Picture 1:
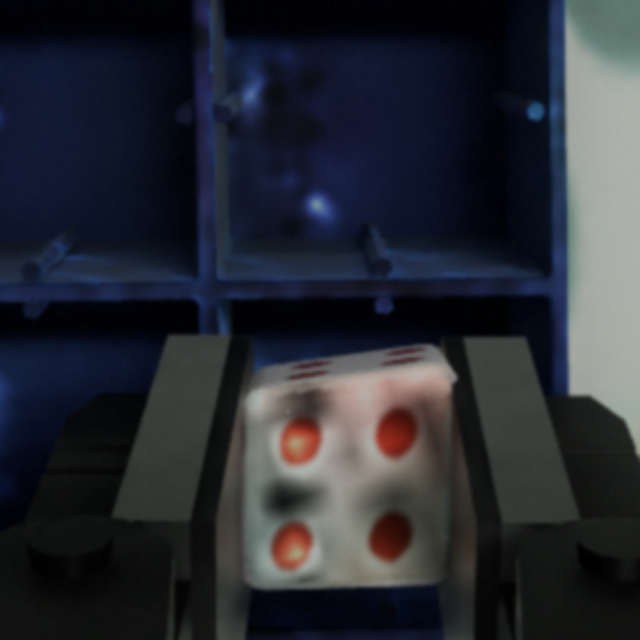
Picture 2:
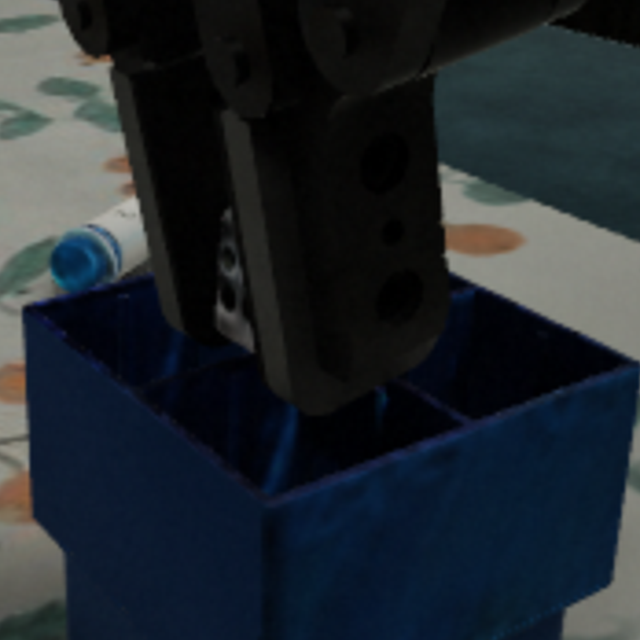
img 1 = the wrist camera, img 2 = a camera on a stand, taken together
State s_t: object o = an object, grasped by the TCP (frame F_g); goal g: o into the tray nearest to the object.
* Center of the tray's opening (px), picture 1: (386, 463)
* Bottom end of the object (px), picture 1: (347, 445)
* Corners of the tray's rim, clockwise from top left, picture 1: (216, 299), (552, 294), (554, 625), (219, 633)
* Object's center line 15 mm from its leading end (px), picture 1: (348, 475)
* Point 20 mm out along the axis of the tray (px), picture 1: (398, 522)
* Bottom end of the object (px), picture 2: (302, 342)
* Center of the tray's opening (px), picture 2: (298, 406)
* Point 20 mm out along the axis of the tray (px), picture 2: (303, 256)
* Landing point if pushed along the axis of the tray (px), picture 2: (300, 389)
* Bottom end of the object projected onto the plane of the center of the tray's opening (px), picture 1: (345, 429)

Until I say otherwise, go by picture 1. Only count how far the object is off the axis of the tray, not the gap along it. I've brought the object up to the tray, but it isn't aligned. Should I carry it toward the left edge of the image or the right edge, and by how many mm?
The right edge, 3.5 mm

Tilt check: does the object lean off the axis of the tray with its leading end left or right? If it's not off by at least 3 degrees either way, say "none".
none

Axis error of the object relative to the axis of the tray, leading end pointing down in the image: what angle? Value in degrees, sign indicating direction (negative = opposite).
3.9

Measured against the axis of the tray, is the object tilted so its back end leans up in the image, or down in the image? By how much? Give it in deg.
Up, 3.9 degrees

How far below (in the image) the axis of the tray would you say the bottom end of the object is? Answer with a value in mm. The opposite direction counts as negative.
-3.0

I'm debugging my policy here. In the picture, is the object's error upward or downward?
Upward

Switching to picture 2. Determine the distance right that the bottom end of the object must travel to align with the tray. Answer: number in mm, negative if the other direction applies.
-0.2
